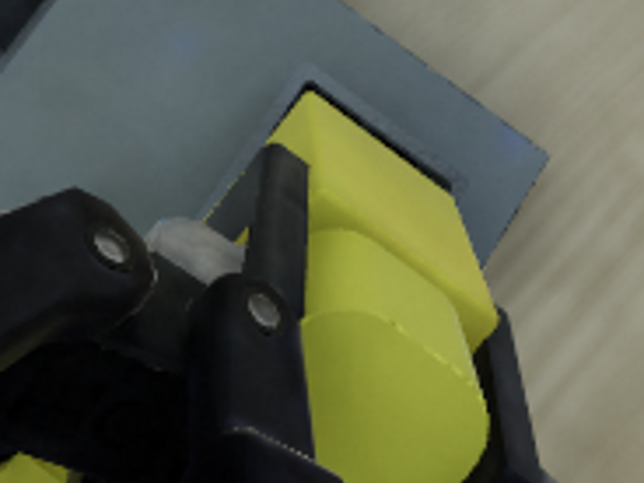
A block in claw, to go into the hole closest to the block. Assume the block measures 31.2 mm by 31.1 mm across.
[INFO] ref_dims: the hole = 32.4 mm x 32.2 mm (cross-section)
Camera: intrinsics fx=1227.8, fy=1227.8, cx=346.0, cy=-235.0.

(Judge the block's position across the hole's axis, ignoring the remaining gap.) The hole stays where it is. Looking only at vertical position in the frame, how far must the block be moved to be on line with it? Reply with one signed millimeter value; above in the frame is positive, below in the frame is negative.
-0.9 mm
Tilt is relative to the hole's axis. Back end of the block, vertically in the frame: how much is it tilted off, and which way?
15°, down
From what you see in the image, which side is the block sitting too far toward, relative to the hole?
The left
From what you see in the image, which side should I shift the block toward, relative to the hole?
The right
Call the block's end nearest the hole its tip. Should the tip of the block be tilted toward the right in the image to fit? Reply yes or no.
no
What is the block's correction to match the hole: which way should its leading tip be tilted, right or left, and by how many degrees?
Left, 6 degrees
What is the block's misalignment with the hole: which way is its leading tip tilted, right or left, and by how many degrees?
Right, 6 degrees
